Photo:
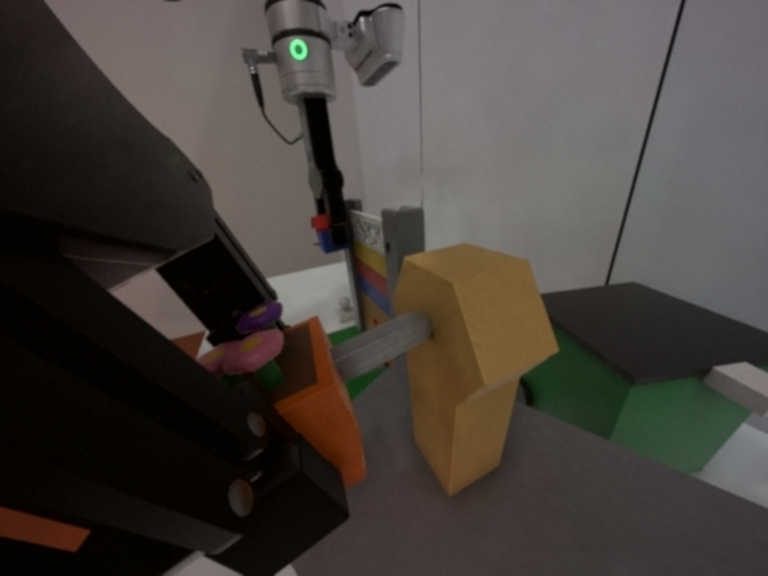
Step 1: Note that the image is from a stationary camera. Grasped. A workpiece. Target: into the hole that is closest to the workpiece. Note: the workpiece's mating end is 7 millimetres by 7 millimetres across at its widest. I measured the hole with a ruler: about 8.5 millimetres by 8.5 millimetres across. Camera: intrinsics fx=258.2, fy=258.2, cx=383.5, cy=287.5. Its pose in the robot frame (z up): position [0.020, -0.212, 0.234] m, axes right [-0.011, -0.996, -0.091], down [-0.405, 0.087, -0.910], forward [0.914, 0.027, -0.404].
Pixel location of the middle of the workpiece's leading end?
x=429, y=320
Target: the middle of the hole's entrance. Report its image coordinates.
x=426, y=332
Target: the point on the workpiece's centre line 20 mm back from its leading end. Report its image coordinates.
x=364, y=351
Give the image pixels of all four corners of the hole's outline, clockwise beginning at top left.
x=418, y=315, x=434, y=327, x=434, y=351, x=419, y=337
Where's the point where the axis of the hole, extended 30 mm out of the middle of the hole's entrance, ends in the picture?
x=331, y=366
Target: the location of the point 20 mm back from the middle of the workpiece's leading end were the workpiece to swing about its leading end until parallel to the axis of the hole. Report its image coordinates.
x=362, y=342
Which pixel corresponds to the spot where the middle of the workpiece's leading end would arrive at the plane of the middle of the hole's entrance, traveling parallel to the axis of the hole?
x=434, y=318
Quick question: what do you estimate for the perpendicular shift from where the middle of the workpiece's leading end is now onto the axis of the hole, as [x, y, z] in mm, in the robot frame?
[4.1, 1.8, -7.5]
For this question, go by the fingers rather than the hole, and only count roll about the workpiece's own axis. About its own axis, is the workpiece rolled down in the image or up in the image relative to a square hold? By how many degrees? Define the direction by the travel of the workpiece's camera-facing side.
2° up
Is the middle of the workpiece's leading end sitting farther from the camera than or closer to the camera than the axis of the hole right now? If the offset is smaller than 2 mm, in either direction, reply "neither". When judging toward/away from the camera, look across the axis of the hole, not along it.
Closer
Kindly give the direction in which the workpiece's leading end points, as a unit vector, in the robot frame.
[0.34, -0.92, 0.19]
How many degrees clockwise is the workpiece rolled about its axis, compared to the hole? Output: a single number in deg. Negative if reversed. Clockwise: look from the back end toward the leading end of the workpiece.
-6
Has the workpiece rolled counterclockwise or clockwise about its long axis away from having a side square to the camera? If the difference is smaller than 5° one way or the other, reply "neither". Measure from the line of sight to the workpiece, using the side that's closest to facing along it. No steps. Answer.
Clockwise
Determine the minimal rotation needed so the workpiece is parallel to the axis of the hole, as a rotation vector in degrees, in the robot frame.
[10, 5, 3]
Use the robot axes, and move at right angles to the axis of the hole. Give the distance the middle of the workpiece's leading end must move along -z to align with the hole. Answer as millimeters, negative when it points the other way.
7.5
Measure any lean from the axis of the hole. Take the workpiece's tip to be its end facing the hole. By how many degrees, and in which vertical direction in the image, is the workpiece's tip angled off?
7° up
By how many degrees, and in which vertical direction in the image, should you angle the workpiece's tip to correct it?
7° down
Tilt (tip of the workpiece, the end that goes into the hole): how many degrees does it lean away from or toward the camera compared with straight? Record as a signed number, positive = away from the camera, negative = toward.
-10°
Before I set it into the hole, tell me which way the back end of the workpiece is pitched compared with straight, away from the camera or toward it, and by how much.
Away from the camera by 10°
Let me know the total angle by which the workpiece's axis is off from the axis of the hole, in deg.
12
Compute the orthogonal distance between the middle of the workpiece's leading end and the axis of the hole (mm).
8.7
